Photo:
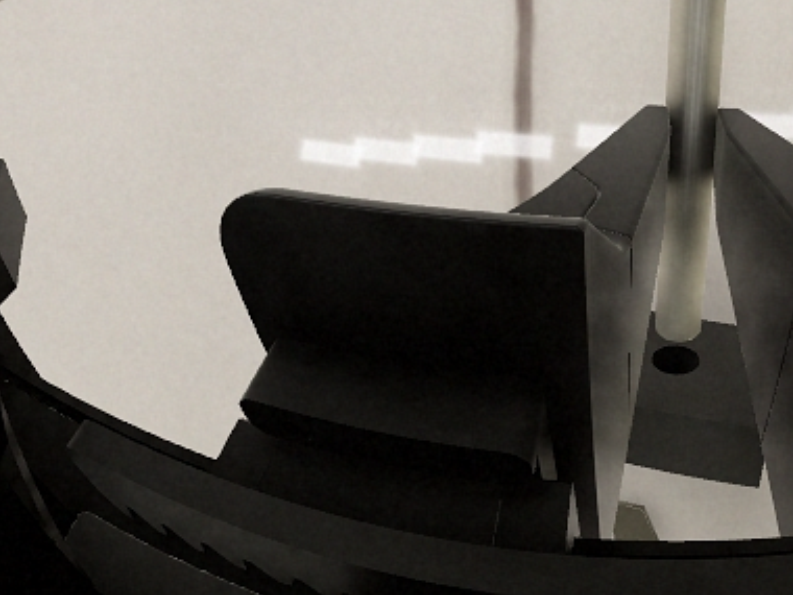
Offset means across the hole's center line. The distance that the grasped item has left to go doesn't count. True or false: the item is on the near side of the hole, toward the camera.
True
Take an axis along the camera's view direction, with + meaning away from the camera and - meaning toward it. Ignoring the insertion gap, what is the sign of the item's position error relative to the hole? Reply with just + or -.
-
